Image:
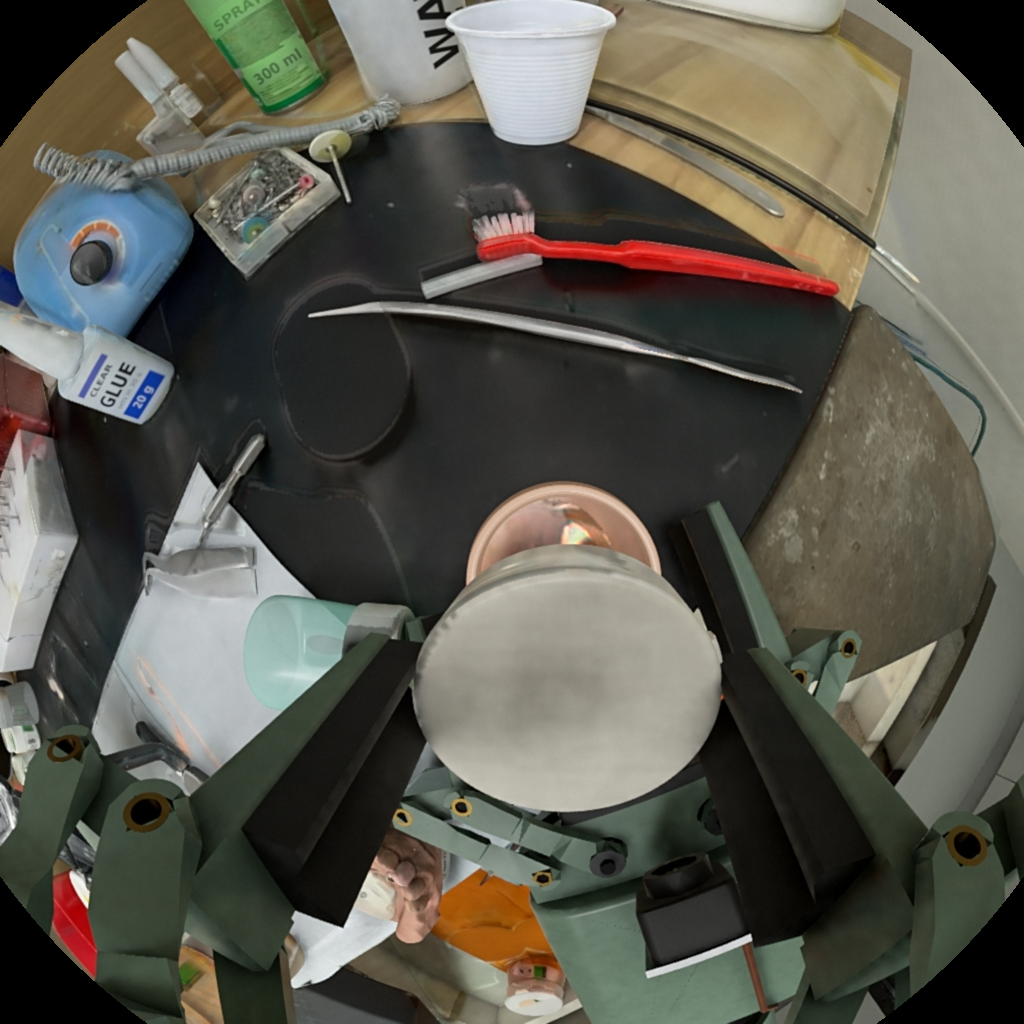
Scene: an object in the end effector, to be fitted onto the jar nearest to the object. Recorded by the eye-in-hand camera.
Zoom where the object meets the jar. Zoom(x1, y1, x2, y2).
zoom(320, 360, 810, 850)
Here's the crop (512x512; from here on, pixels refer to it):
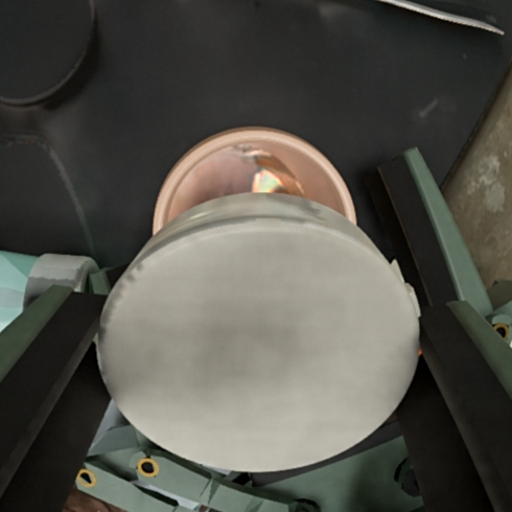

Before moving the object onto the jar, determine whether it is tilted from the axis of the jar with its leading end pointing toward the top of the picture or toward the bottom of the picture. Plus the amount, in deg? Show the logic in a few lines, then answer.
Leading end at [258, 321]
10 mm back along its center line: [258, 349]
If it were straight, that would be at [259, 334]
The difference has a component of 16.1 px toward the bottom of the picture
At about 5.01 px/mm, that's 16.1 / 5.01 = 3.2 mm
Its rear end leans asin(3.2 / 10) = 19° that way, so its leading end points toward the top of the picture
So: Up, 19°

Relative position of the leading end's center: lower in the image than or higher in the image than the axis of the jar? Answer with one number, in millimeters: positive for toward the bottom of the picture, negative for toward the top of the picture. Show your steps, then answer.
Leading end at [258, 321], jar at [255, 233]
Gap along the axis ≈ 15.6 mm
Pushed straight on, it lands at [257, 304]
Its miss has a component of 71.8 px toward the bottom of the picture
Scale that way ≈ 4.12 px/mm
Offset = 71.8 / 4.12 = 17.4 mm
So: +17.4

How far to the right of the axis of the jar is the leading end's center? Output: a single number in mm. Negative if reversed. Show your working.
Leading end at [258, 321], jar at [255, 233]
Gap along the axis ≈ 15.6 mm
Pushed straight on, it lands at [257, 304]
Its miss has a component of 2.4 px to the right
Scale that way ≈ 4.19 px/mm
Offset = 2.4 / 4.19 = 0.6 mm
So: +0.6

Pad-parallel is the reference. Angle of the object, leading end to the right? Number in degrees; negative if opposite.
0
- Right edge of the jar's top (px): [358, 231]
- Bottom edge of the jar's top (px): [254, 334]
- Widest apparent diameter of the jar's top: 206 px
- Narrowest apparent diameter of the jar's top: 201 px
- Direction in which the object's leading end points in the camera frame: [0.11, -0.22, 0.97]
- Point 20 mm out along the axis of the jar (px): [257, 239]
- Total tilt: 19°
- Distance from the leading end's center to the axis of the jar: 17.4 mm
